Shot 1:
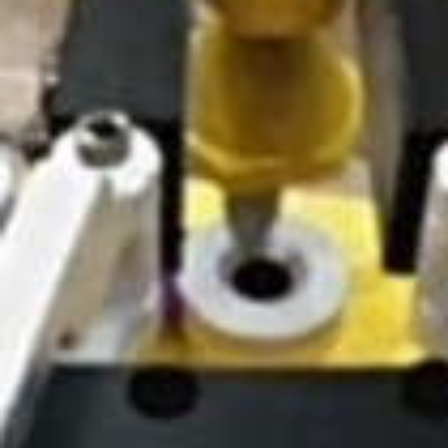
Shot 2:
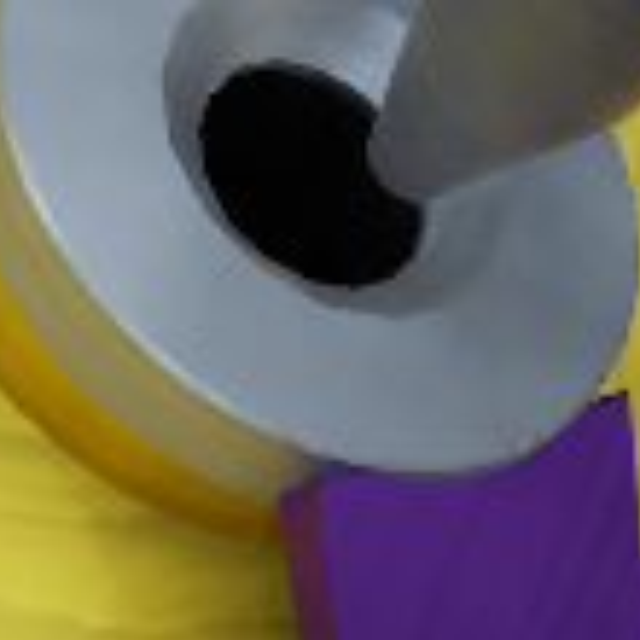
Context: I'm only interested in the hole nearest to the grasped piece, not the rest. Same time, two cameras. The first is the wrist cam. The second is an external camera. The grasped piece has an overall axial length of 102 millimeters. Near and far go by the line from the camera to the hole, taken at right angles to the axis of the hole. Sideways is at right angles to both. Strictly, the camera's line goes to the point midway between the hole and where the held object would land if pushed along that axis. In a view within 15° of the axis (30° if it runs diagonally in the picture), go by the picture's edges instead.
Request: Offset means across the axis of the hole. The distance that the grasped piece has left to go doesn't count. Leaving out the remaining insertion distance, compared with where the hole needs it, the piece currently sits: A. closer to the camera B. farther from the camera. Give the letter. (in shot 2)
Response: A

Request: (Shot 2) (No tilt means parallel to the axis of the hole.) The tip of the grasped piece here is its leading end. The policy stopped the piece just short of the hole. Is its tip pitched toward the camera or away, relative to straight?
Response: Its tip is pitched toward the camera.

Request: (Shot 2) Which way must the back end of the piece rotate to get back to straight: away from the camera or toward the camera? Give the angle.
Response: Toward the camera, 3.6°

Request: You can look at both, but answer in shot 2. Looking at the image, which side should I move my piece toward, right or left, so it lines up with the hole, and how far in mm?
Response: Left, 3 mm

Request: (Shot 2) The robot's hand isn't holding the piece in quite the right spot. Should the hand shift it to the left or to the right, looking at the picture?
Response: It should shift it to the left.
